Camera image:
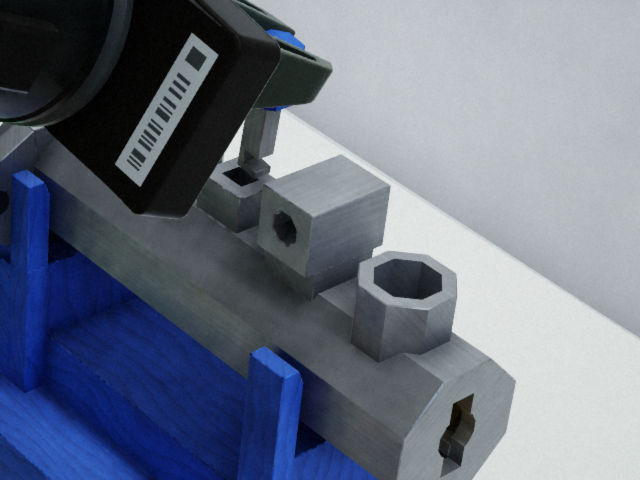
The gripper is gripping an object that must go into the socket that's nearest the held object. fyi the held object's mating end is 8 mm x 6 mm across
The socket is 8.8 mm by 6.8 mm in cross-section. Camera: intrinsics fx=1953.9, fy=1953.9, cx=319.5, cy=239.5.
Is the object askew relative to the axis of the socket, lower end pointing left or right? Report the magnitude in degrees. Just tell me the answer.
4° left
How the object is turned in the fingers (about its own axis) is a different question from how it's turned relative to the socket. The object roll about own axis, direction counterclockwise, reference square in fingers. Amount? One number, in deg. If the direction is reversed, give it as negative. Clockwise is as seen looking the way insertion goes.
1
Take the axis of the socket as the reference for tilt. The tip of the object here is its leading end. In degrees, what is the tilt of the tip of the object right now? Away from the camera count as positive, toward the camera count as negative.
+7°
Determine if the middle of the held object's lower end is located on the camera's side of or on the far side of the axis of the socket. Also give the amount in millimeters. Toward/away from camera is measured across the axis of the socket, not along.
0 mm
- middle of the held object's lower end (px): (253, 168)
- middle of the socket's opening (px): (240, 176)
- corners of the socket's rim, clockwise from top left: (221, 173), (239, 166), (259, 180), (241, 186)
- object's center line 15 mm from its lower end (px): (260, 126)
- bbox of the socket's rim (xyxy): [221, 166, 259, 186]
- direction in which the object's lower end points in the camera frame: [-0.16, 0.76, 0.63]
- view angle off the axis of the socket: 59°
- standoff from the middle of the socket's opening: 3 mm
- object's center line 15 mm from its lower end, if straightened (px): (257, 122)
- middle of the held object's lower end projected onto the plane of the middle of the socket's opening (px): (252, 178)
